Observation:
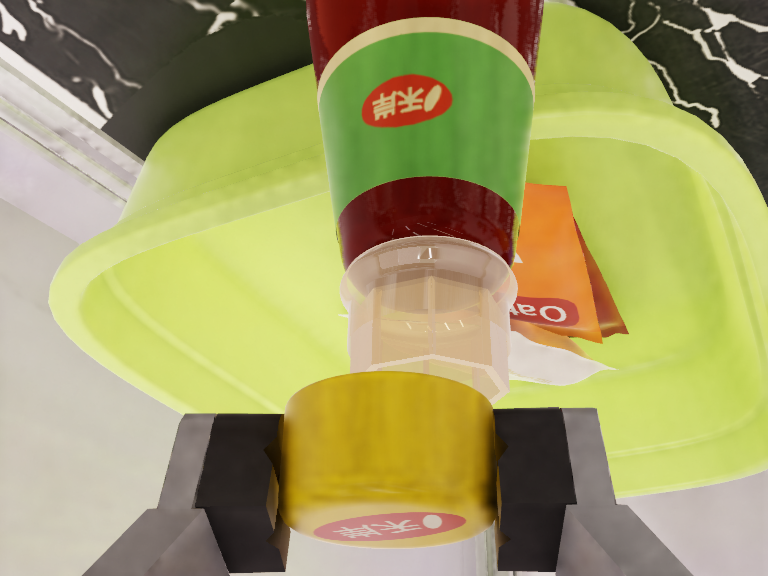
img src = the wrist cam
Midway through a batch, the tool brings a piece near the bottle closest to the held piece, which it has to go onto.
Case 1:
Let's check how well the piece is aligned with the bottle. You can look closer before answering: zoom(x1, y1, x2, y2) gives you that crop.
zoom(230, 196, 610, 576)
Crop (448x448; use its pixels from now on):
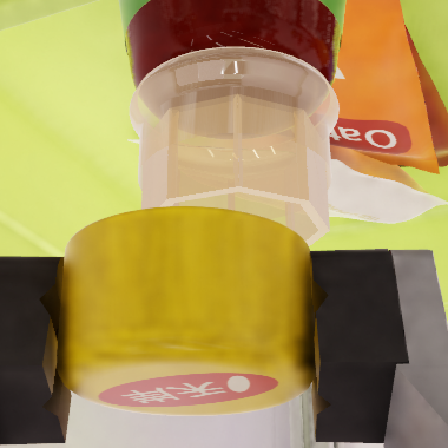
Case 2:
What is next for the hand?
Move the piece 6.4 mm right and 7.1 mm to the far side. Then guide it straight on.
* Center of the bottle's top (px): (236, 229)
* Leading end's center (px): (187, 255)
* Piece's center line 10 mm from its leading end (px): (186, 333)
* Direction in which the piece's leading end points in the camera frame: [0.01, -0.86, 0.50]
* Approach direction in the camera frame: [0.02, -0.85, 0.52]
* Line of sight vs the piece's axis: 68°
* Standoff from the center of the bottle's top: 6.9 mm
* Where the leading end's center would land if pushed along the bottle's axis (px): (188, 206)
